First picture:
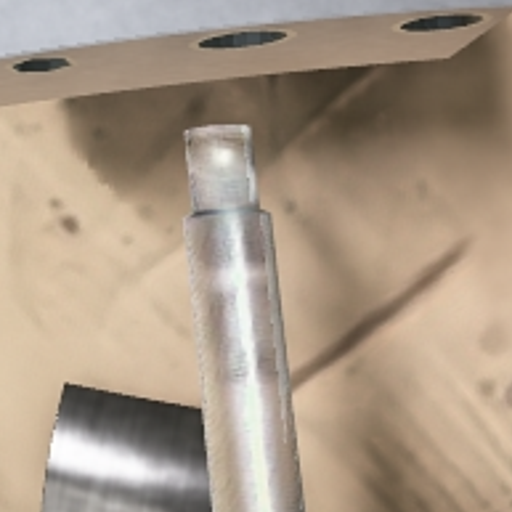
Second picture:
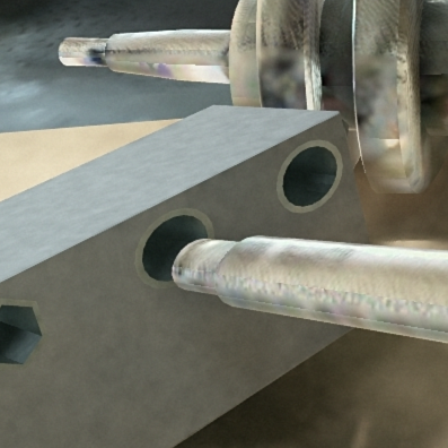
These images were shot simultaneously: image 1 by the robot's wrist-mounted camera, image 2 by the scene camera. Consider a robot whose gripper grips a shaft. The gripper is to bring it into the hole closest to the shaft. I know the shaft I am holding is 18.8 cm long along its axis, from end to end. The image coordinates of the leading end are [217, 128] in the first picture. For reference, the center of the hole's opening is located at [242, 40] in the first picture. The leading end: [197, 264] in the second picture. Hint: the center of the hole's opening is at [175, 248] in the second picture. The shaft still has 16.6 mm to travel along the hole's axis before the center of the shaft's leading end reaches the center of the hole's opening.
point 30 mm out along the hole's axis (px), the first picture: [259, 196]
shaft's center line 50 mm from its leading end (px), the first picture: [245, 396]
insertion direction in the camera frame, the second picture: [-0.66, -0.13, 0.74]
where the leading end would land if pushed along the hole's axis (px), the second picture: [148, 253]
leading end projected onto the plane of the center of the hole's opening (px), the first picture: [208, 41]
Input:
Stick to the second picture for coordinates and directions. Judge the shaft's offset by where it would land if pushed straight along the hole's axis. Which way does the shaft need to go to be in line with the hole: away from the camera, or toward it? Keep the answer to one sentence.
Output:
It needs to go away from the camera.
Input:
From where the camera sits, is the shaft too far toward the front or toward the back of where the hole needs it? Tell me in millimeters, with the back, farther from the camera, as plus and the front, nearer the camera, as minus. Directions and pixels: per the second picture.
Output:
-6.4 mm
